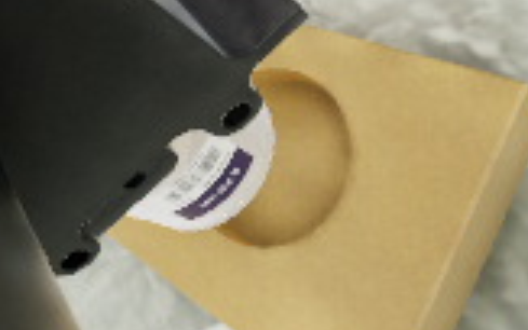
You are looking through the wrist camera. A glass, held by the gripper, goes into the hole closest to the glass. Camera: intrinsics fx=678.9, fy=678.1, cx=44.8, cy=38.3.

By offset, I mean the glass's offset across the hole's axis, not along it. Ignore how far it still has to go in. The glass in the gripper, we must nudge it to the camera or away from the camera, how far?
To the camera, 13 mm.

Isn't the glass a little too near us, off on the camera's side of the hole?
No

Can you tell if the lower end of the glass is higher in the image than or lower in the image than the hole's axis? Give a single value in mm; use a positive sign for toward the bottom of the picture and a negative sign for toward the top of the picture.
6
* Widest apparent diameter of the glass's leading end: 163 px
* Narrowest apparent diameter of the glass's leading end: 131 px
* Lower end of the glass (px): [199, 150]
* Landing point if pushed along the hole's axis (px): [220, 158]
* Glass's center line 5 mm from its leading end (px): [189, 144]
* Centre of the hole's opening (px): [262, 154]
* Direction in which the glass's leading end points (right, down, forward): [0.68, 0.45, 0.58]
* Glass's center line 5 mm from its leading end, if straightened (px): [189, 147]
